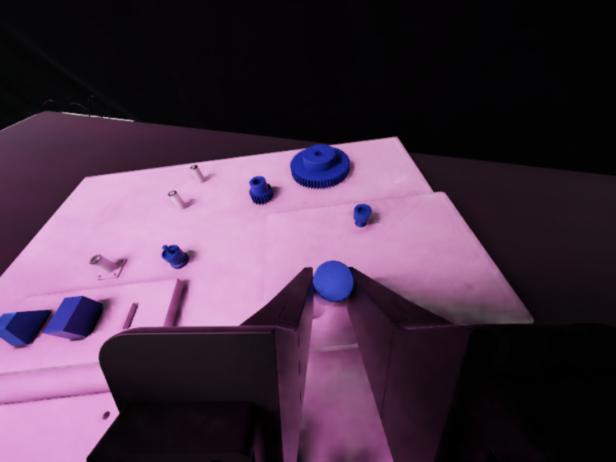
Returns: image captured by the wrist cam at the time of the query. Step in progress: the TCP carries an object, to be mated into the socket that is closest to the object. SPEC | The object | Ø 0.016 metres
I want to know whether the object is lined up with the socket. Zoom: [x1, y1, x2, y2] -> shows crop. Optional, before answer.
[210, 180, 380, 350]
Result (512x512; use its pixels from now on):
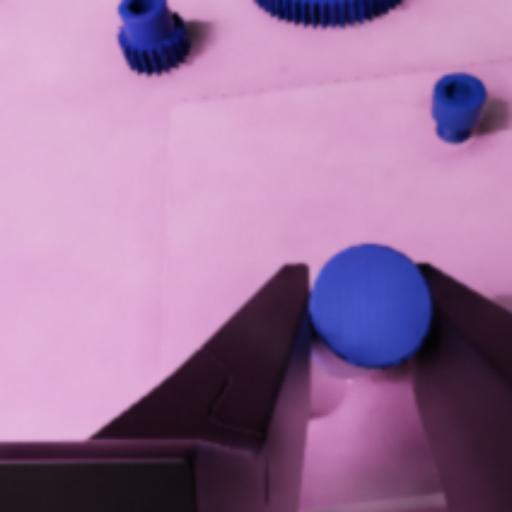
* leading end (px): [344, 337]
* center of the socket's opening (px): [308, 374]
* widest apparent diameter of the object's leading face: 83 px
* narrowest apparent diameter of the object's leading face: 79 px
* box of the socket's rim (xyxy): [267, 334, 350, 418]
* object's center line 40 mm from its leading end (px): [365, 312]
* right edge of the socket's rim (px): [350, 369]
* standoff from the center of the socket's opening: 0.64 cm
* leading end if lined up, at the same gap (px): [306, 364]
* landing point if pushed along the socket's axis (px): [345, 348]
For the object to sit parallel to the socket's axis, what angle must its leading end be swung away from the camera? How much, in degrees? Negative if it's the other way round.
-17.2
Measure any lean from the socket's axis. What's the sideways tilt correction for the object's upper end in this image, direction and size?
Left, 3.1°
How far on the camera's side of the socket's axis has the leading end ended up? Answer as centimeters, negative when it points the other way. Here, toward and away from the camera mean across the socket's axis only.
-0.44
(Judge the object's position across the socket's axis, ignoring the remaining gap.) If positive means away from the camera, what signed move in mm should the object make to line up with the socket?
-4.4 mm
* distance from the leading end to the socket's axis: 0.94 cm
